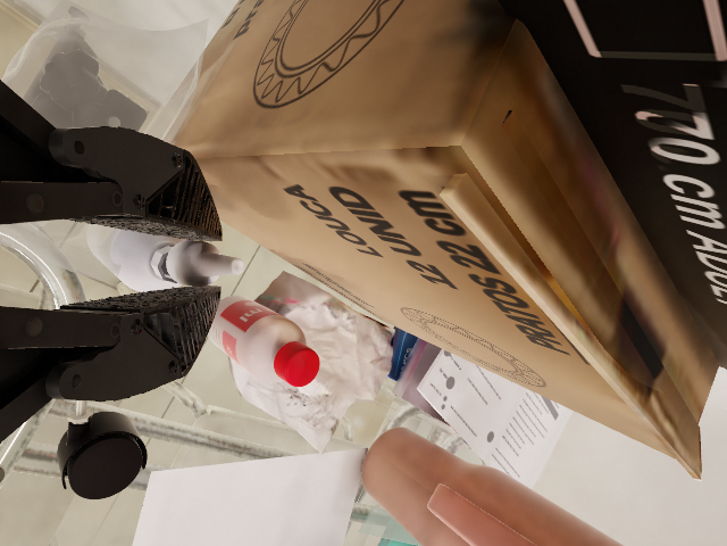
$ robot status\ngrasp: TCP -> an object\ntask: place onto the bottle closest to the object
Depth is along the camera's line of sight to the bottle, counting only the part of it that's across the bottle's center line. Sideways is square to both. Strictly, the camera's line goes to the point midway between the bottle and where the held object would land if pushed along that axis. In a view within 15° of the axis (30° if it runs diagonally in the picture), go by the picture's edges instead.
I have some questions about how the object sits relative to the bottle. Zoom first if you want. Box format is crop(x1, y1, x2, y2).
crop(140, 210, 260, 330)
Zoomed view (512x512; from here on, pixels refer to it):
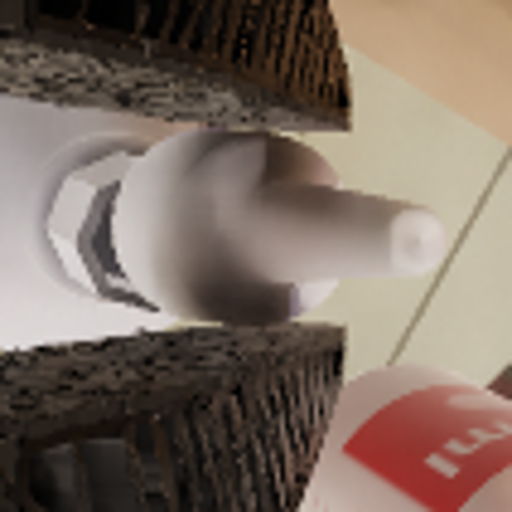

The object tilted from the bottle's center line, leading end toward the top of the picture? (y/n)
no

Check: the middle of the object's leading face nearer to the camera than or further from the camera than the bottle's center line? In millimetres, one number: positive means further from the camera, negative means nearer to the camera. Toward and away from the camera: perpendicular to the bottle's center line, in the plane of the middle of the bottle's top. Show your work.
Leading end at [204, 225], bottle at [152, 240]
Gap along the axis ≈ 1.7 mm
Pushed straight on, it lands at [199, 222]
Its miss has a component of 30.6 px further from the camera
Scale that way ≈ 9.9 px/mm
Offset = 30.6 / 9.9 = 3.1 mm
Answer: 3.1

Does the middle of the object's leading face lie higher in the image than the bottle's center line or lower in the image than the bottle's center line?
higher

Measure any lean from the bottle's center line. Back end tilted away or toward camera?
away

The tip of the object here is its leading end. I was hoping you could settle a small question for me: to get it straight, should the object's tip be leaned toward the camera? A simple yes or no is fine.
No

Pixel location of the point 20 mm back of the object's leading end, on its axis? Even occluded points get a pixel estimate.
[298, 231]

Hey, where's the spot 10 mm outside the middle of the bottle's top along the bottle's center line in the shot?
[183, 257]

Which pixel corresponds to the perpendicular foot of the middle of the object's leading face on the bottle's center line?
[157, 243]
